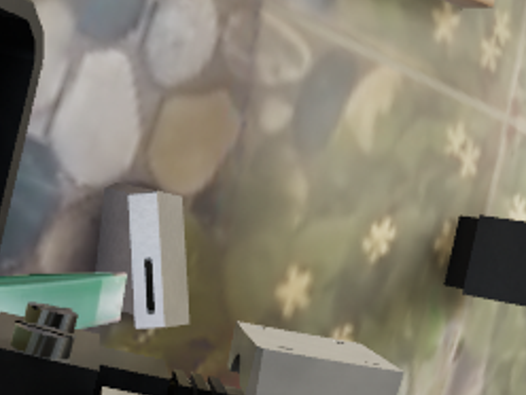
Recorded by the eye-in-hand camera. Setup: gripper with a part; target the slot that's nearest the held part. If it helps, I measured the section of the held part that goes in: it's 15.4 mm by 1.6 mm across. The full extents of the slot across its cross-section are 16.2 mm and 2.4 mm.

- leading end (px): [121, 297]
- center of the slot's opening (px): [149, 286]
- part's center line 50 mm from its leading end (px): [44, 303]
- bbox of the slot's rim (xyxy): [144, 261, 154, 310]
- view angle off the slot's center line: 18°
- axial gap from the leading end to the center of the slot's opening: 30.1 mm
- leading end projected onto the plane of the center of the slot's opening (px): [151, 295]

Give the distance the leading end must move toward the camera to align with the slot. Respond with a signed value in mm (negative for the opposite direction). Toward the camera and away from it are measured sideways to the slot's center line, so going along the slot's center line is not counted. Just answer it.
-0.7

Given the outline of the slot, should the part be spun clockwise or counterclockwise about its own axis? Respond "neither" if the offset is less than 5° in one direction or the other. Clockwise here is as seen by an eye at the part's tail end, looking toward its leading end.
counterclockwise

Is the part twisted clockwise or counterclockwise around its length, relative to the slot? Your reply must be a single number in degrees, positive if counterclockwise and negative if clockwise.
-14

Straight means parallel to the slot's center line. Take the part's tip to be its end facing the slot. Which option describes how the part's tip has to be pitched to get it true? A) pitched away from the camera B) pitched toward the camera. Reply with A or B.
A
